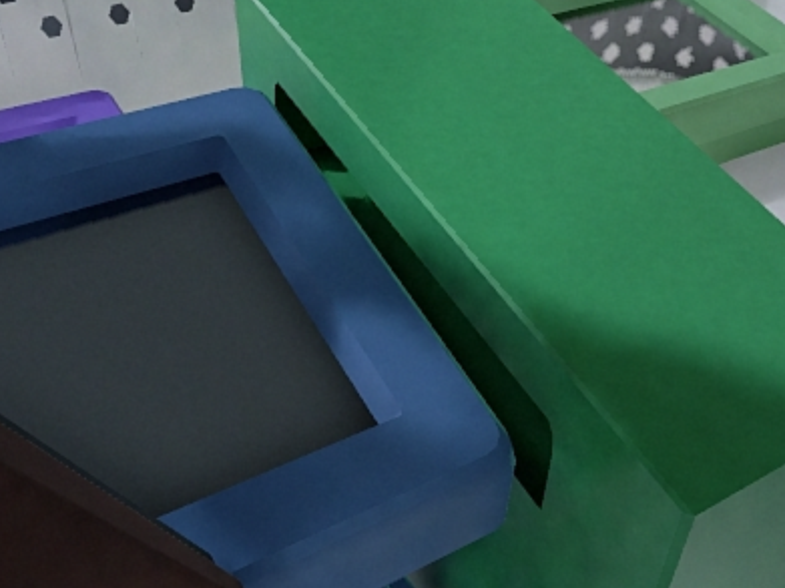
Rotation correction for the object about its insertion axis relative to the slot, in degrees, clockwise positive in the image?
-2
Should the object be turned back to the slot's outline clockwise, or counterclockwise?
counterclockwise
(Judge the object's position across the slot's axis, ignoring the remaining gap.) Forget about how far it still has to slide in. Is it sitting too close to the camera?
Yes
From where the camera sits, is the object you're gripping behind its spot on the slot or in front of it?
In front
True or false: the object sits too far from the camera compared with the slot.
False
